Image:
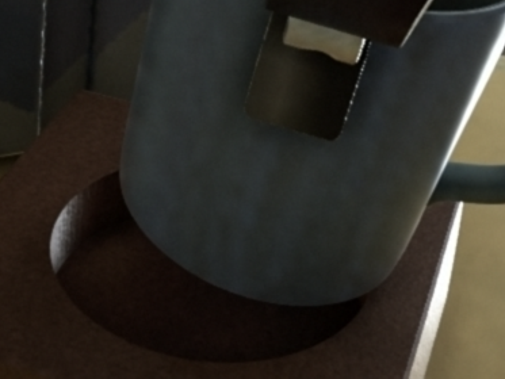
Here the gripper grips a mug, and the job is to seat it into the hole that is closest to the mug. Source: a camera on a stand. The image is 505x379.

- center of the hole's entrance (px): (211,248)
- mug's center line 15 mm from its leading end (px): (275,154)
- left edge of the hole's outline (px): (52,229)
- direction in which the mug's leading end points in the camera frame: [-0.23, 0.88, 0.42]
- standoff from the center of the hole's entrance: 11.7 mm
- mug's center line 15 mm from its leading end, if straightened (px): (266,150)
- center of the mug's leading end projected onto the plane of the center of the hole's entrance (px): (257,235)

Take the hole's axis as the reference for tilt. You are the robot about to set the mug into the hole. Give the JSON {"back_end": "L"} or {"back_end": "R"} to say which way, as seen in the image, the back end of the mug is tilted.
{"back_end": "R"}

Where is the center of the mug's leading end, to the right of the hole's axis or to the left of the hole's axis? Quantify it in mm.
11.7 mm right

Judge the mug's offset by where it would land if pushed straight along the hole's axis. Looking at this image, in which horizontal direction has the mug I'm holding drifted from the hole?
To the right.

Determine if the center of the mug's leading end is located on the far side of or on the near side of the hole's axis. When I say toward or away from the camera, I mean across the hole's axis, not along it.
far side

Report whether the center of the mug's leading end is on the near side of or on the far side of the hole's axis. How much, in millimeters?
8.1 mm to the far side

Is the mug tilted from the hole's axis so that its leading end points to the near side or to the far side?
far side

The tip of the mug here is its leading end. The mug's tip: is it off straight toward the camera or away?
Away, by 3.4°.
